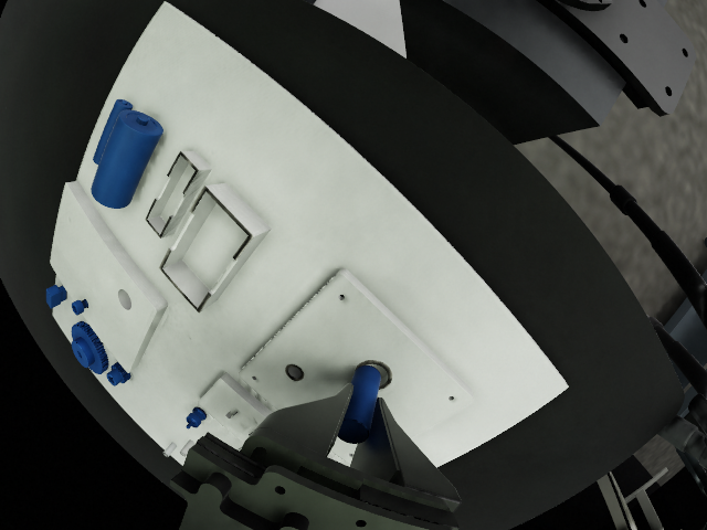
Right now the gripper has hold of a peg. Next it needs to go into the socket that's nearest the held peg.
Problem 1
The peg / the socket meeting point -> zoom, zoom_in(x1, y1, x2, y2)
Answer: zoom_in(310, 320, 450, 460)
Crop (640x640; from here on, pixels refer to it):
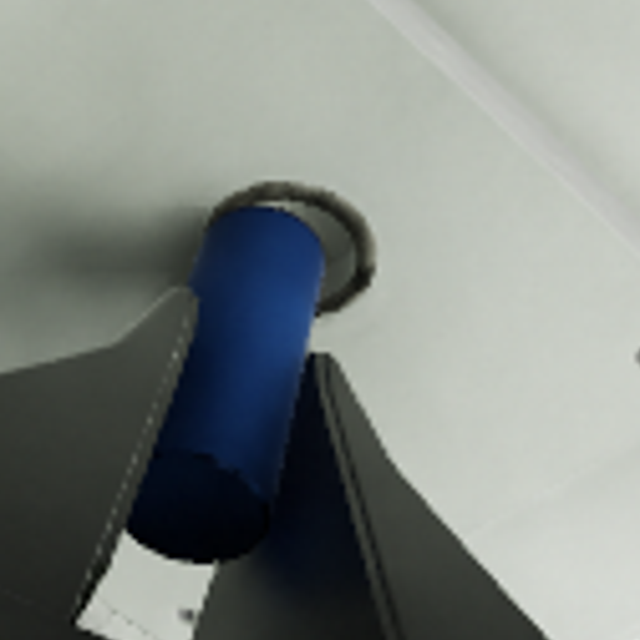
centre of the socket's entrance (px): x=289, y=255
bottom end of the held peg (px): x=262, y=255
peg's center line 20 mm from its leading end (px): x=237, y=345
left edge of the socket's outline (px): x=222, y=239
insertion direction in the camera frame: [0.20, -0.29, 0.94]
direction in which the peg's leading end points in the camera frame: [0.18, -0.21, 0.96]
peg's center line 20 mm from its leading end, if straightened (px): x=234, y=357

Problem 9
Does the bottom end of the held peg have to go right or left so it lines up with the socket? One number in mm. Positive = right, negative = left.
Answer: 3

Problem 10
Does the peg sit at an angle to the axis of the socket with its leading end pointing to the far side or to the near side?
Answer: far side

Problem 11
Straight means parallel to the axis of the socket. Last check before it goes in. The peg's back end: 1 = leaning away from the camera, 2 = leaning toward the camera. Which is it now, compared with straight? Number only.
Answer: 2
